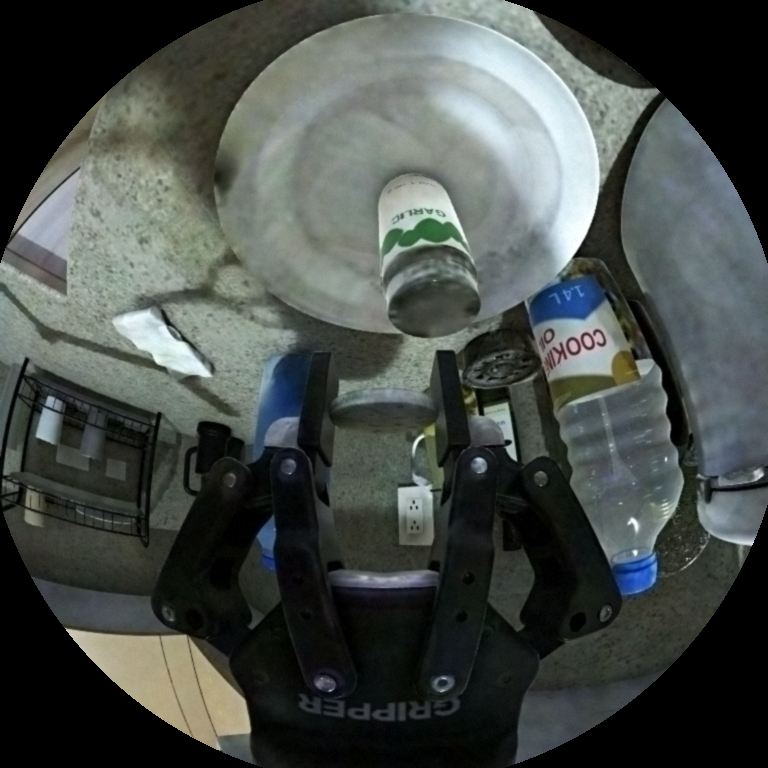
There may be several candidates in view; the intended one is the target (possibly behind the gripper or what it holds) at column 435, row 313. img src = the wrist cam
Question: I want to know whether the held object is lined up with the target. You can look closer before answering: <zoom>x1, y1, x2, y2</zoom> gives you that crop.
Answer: <zoom>200, 210, 520, 530</zoom>
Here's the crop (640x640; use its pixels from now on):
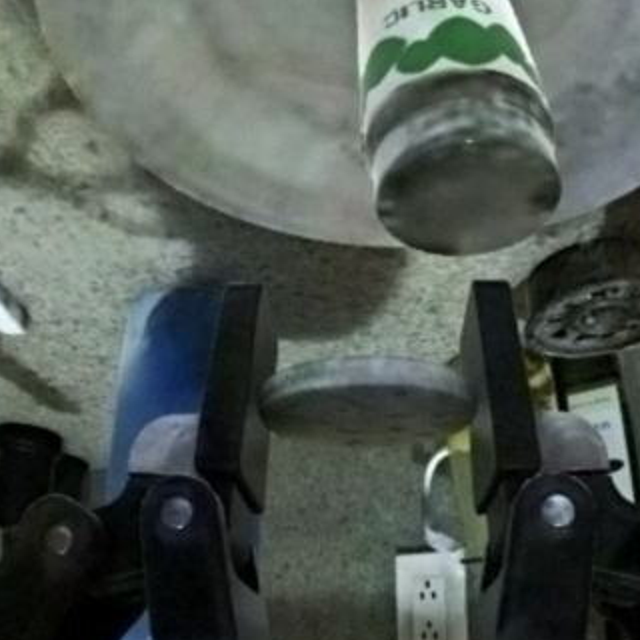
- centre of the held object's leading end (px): (367, 396)
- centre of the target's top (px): (470, 206)
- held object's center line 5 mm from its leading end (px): (367, 423)
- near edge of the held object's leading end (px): (349, 352)
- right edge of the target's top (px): (562, 201)
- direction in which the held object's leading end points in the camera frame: [-0.01, -0.91, 0.41]
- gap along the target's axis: 41.6 mm
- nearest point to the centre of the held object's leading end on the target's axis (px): (496, 391)
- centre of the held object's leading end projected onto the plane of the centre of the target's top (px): (362, 209)
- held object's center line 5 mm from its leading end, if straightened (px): (368, 423)
